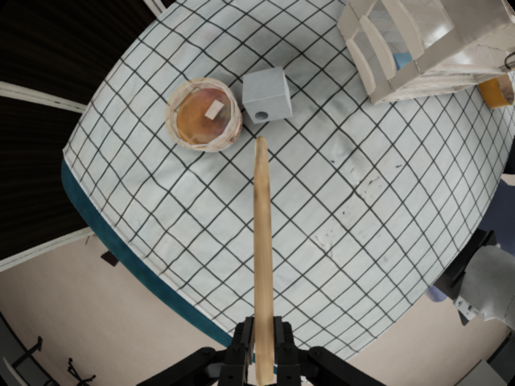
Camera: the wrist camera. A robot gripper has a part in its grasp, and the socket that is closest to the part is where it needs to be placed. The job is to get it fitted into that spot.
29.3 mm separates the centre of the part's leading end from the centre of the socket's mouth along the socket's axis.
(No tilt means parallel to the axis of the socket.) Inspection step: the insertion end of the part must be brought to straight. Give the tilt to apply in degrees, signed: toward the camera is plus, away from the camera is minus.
2°
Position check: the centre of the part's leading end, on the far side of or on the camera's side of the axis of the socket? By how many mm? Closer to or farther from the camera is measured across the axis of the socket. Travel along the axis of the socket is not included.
0.8 mm to the camera's side
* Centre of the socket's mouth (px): (261, 115)
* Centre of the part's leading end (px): (260, 137)
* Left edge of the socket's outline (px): (254, 116)
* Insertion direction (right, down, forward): [-0.01, -0.95, 0.32]
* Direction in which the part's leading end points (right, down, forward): [-0.01, -0.94, 0.35]
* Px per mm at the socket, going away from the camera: 0.6
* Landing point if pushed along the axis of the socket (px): (260, 115)
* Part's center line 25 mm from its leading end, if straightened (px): (261, 159)
